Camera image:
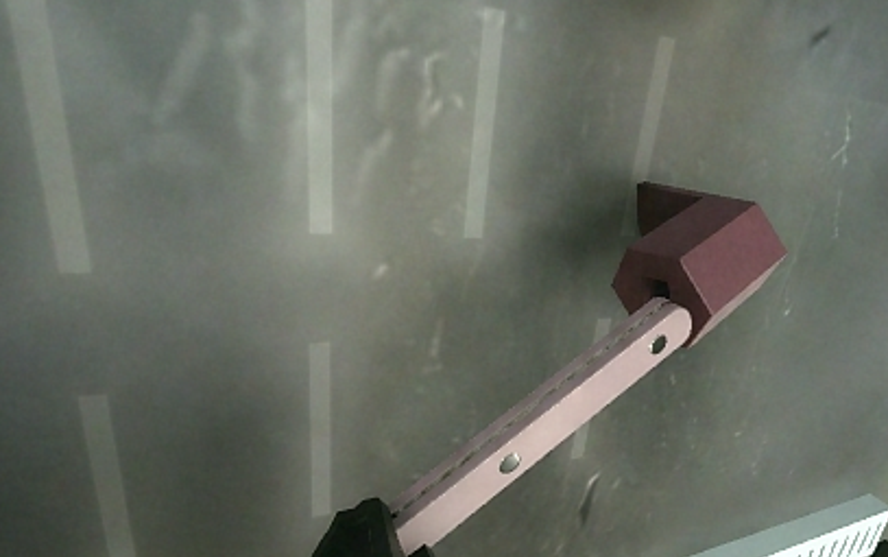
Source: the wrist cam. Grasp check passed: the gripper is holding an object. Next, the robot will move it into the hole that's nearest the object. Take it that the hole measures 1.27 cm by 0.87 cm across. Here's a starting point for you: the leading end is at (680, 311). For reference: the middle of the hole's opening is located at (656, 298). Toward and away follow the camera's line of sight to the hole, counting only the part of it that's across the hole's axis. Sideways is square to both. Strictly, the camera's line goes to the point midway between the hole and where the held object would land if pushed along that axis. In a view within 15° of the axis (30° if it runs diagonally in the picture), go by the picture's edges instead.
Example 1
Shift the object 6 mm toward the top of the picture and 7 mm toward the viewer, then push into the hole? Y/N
No. That move goes the wrong way. Tilt the object's rear end 15 deg toward the viewer, pivoting on its leading end. Shift the object 6 mm toward the top of the picture and 7 mm away from the viewer. Then push it straight in.
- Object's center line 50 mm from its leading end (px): (525, 435)
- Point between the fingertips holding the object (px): (342, 552)
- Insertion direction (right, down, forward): [0.78, -0.46, 0.42]
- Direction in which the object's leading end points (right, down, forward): [0.80, -0.57, 0.17]
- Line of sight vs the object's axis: 63 deg
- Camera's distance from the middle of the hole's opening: 13.6 cm
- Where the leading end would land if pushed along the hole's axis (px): (688, 304)
